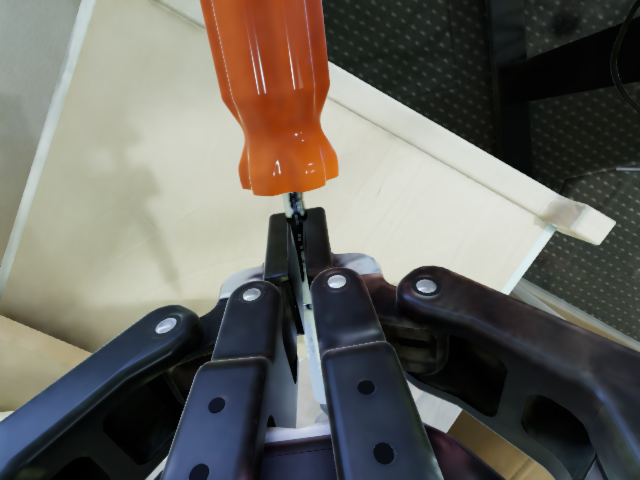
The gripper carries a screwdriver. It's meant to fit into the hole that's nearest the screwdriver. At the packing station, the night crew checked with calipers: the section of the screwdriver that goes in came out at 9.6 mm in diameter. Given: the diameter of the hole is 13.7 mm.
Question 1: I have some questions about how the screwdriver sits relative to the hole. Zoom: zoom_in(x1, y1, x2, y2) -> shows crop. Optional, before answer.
zoom_in(290, 360, 390, 460)
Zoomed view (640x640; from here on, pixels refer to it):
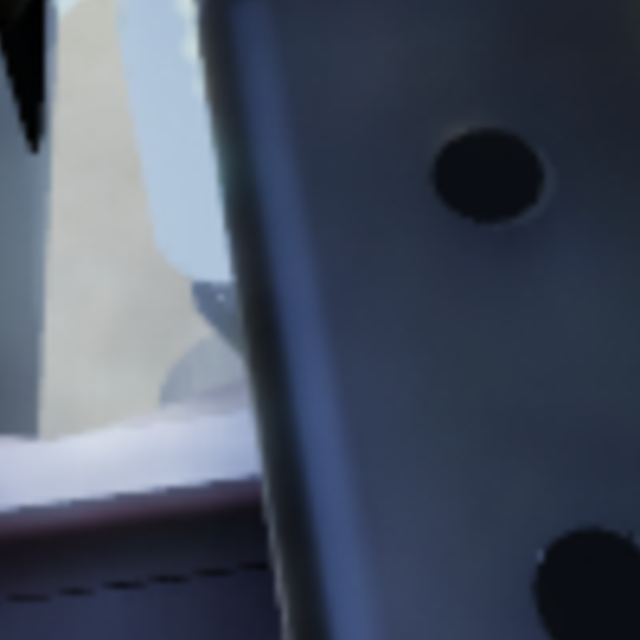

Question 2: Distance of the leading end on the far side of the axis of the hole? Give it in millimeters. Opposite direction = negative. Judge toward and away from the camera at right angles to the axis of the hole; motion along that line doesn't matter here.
-1.0

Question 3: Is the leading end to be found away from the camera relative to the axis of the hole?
No

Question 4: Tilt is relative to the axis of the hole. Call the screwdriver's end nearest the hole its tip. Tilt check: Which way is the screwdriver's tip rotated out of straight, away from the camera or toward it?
The tip is rotated 10° away from the camera.

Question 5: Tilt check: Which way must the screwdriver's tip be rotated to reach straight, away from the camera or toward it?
The tip must be rotated 10° toward the camera.

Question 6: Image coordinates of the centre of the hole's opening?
[257, 396]

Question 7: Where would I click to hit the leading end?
[249, 356]

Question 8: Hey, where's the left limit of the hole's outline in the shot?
[157, 415]

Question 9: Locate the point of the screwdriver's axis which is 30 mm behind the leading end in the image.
[195, 22]

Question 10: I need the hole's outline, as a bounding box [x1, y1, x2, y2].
[157, 320, 358, 477]

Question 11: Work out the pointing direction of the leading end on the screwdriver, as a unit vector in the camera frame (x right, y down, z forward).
[0.12, 0.89, 0.43]

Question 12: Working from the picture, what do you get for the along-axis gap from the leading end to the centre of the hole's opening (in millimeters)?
4.2 mm

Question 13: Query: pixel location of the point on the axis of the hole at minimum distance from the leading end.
[249, 345]

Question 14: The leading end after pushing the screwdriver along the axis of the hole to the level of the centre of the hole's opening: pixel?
[258, 407]
